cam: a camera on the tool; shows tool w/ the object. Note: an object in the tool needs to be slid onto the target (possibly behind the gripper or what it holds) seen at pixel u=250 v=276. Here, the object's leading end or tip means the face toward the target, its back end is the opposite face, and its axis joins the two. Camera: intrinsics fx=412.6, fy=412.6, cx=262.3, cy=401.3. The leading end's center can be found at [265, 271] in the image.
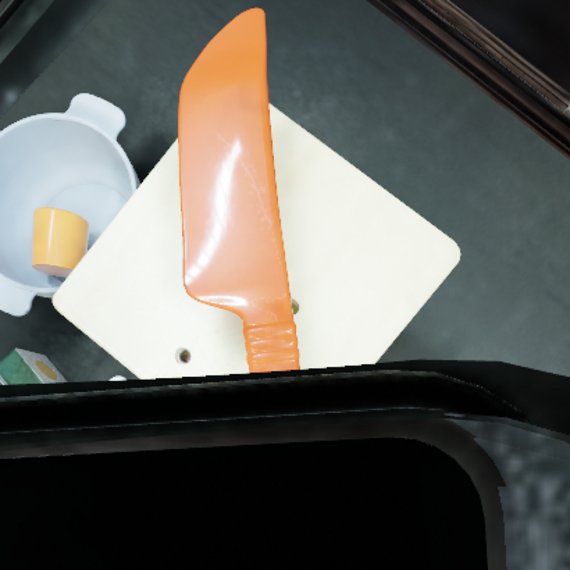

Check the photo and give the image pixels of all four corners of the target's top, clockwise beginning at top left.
[228, 70], [469, 249], [274, 490], [45, 302]
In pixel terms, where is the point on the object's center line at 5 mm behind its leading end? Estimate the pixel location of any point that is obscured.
[264, 267]
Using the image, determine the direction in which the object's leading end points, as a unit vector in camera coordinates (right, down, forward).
[0.05, -0.04, 1.00]
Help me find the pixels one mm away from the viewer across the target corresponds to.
2.0
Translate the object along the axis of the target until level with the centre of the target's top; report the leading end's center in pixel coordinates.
[269, 296]
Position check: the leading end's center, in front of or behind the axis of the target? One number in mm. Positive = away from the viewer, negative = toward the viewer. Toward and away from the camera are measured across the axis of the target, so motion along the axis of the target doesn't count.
-12
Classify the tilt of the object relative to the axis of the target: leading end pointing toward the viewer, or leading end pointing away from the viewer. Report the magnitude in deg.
away, 4 degrees
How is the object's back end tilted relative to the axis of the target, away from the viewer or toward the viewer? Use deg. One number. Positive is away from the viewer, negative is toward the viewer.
-4
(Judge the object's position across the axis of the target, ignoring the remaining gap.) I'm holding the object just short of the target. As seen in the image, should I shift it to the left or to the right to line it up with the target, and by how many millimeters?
To the left, 7 mm
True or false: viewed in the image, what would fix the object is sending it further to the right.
False
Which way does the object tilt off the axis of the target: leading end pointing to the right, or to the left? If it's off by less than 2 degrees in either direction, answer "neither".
neither
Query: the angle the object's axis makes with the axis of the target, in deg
4 degrees
